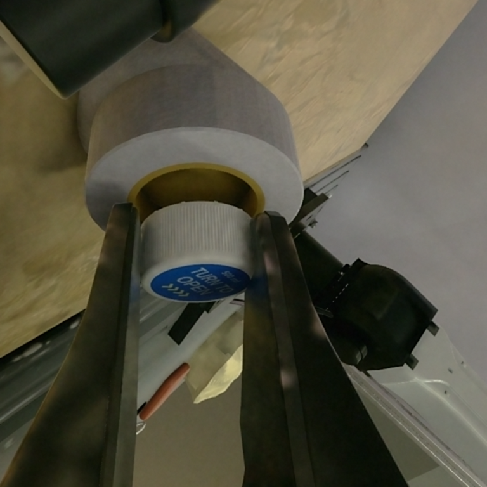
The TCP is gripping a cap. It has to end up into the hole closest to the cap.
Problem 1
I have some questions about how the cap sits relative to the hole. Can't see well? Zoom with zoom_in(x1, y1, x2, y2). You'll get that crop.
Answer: zoom_in(90, 120, 290, 320)
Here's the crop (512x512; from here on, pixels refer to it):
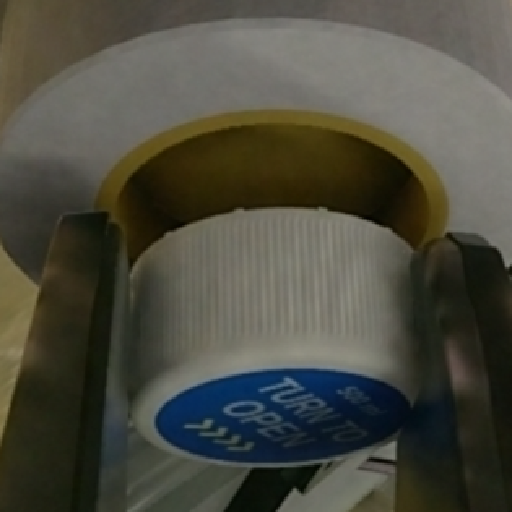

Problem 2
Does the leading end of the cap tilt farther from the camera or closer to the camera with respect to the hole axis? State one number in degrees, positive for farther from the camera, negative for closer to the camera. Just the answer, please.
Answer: -3

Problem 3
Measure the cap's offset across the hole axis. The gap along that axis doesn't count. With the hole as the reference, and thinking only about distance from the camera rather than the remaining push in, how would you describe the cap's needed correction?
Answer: Closer to the camera

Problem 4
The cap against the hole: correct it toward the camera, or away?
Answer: toward the camera

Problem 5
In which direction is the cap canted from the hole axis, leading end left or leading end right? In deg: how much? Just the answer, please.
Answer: 0°

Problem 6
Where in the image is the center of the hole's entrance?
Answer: [274, 225]

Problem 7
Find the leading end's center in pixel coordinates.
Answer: [278, 284]

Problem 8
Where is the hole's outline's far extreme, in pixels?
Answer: [277, 305]

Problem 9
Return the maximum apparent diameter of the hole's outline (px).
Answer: 316

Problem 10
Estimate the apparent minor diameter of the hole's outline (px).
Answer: 182

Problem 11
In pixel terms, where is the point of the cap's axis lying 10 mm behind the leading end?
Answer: [282, 371]

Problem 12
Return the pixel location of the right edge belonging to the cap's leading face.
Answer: [421, 278]

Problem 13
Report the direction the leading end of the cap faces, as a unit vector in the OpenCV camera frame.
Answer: [-0.09, -0.89, 0.45]

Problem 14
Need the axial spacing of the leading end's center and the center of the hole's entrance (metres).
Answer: 0.0030

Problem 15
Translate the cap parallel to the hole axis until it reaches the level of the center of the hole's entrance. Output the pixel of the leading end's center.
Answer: [277, 260]

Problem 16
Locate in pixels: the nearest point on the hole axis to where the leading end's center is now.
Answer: [275, 250]
